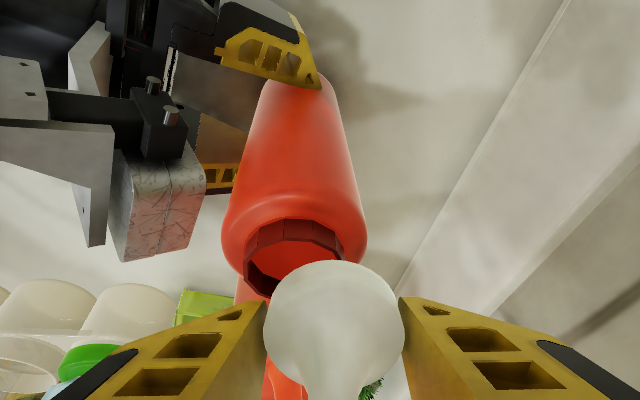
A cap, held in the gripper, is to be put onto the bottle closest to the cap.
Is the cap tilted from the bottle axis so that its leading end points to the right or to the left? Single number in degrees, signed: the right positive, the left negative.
5

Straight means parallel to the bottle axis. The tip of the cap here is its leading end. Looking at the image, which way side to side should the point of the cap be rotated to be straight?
Left

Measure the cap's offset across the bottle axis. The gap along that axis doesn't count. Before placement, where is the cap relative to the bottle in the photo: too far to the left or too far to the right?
It's too far to the right.

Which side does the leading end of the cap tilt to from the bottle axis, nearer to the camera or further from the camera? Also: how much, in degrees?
Further, 18°

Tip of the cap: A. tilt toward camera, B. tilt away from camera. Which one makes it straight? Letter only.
A

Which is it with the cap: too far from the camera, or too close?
Too far from the camera, 5.4 mm.

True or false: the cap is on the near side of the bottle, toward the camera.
False
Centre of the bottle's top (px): (294, 274)
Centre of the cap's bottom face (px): (333, 312)
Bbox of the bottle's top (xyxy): [242, 238, 345, 303]
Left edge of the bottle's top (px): (242, 276)
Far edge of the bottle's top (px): (297, 303)
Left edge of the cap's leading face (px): (270, 311)
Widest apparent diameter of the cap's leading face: 127 px
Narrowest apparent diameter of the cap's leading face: 102 px
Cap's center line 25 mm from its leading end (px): (333, 384)
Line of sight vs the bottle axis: 52°
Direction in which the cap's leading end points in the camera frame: [0.04, -0.36, 0.93]
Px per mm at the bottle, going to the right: 3.0
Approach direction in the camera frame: [-0.05, -0.62, 0.78]
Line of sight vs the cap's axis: 41°
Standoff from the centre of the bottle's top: 11.4 mm
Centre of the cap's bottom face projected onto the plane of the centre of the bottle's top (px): (330, 282)
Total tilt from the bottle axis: 18°
